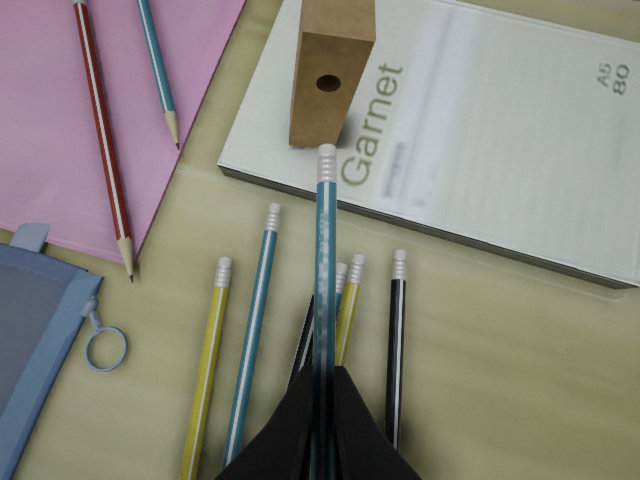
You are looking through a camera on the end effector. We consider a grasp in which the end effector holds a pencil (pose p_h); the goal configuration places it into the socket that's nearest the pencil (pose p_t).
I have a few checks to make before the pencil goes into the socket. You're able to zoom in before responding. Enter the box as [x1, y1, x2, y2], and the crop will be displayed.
[190, 50, 400, 260]
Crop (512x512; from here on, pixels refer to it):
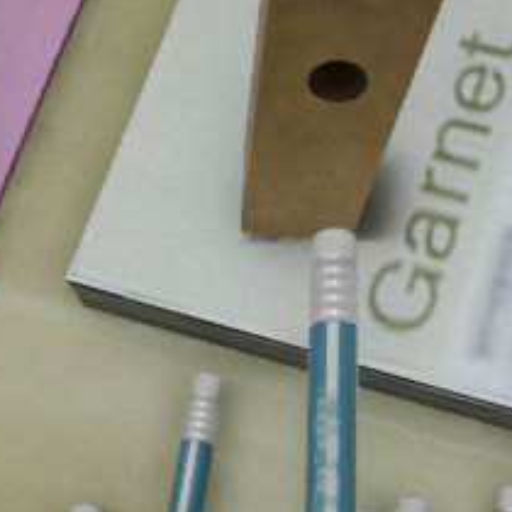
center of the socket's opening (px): (337, 82)
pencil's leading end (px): (335, 236)
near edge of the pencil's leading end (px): (335, 224)
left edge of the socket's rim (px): (307, 82)
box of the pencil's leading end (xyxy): [313, 224, 356, 247]
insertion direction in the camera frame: [0.02, -0.97, 0.24]
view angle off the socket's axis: 51.2 deg
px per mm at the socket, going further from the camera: 4.6
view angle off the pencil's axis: 60.4 deg
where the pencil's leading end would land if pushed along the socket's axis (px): (336, 111)
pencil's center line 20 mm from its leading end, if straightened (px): (333, 360)
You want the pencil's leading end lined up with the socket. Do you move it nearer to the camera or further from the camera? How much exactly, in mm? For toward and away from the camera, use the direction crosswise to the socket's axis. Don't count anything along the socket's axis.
7 mm nearer
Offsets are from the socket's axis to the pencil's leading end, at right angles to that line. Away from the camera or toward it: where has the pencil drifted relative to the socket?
Away from it
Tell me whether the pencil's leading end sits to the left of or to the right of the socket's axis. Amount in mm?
0 mm
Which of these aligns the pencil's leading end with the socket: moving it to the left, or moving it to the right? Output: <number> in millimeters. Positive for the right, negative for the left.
0
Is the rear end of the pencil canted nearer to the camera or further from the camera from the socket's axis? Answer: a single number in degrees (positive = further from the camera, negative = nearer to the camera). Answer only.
-0.4
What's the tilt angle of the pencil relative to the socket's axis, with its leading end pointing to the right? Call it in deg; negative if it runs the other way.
0.1
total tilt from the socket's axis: 0.4 deg
